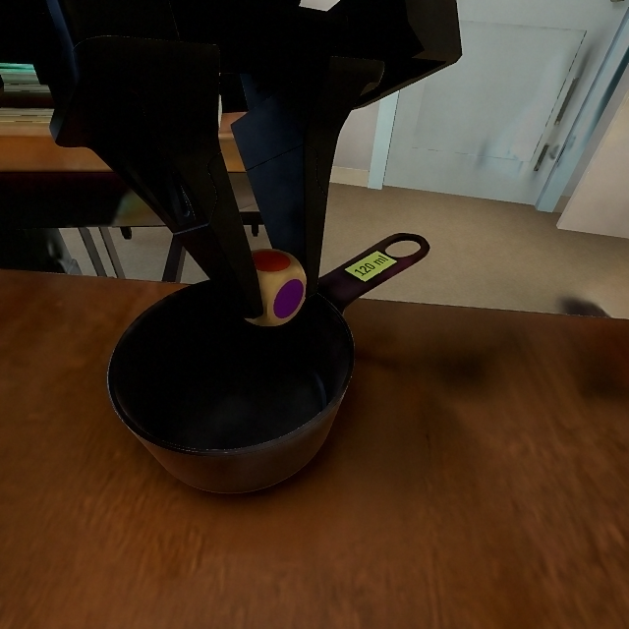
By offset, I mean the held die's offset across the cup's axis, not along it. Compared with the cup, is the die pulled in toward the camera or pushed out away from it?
Pushed out

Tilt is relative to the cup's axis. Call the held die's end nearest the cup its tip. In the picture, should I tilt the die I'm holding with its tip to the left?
No

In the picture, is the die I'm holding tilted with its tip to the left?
Yes

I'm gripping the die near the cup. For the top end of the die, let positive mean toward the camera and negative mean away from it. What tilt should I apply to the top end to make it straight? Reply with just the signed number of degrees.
6

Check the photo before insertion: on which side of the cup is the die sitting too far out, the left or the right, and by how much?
The right, 11.9 mm

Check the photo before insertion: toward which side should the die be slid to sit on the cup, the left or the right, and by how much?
The left, 11.9 mm

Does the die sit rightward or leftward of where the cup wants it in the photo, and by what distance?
Rightward, 11.9 mm
